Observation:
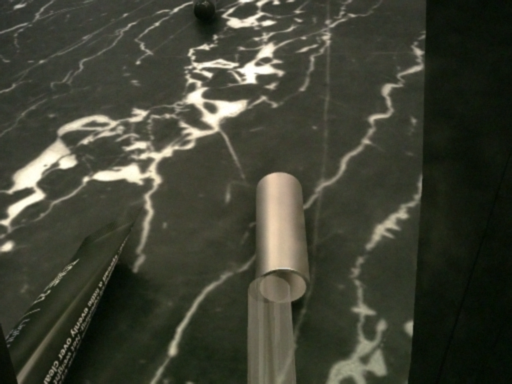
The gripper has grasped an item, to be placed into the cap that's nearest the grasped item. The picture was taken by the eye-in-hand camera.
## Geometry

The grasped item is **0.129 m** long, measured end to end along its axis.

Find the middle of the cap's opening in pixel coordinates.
(282, 287)
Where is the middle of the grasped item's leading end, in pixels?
(269, 289)
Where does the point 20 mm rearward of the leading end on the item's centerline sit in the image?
(271, 359)
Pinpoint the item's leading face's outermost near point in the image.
(268, 275)
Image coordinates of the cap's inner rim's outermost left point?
(259, 288)
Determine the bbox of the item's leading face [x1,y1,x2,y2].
[248, 275, 290, 303]
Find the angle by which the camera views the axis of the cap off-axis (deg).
49.0 degrees
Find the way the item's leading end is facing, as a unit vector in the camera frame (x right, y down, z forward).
[0.00, -0.66, 0.76]
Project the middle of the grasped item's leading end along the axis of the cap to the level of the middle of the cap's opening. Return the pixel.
(269, 281)
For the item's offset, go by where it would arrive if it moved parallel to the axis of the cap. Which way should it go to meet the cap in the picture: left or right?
Right
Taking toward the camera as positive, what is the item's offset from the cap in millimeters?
2.5 mm
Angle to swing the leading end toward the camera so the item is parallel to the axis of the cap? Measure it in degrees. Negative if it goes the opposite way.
-1.3
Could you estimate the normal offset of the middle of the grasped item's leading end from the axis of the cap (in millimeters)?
4.2 mm
